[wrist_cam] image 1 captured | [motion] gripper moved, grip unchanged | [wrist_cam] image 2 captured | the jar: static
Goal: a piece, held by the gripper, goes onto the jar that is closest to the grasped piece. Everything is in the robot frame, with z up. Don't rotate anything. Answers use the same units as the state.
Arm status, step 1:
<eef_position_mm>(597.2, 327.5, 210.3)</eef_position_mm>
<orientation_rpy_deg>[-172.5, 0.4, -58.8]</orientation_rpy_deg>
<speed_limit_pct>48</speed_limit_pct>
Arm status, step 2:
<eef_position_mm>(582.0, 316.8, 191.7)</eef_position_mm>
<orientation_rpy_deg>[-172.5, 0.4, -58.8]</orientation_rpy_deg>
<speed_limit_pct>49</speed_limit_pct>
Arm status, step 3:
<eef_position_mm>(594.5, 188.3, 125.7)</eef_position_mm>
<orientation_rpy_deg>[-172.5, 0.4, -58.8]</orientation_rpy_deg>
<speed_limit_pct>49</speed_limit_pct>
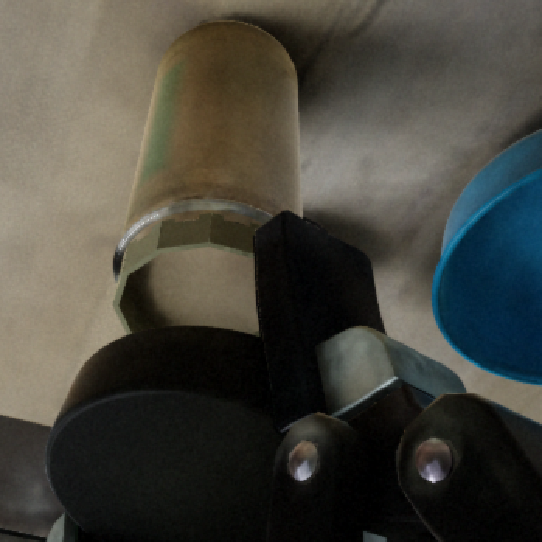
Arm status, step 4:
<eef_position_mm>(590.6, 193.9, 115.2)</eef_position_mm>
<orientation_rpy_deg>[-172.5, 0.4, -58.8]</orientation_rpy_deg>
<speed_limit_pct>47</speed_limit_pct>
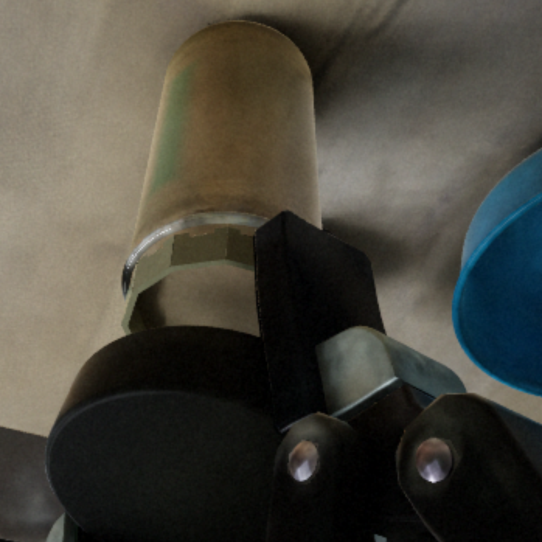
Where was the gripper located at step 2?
(582.0, 316.8, 191.7)
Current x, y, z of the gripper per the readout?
(590.6, 193.9, 115.2)
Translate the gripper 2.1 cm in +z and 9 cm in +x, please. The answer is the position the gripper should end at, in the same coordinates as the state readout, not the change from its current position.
(680.6, 193.9, 136.2)
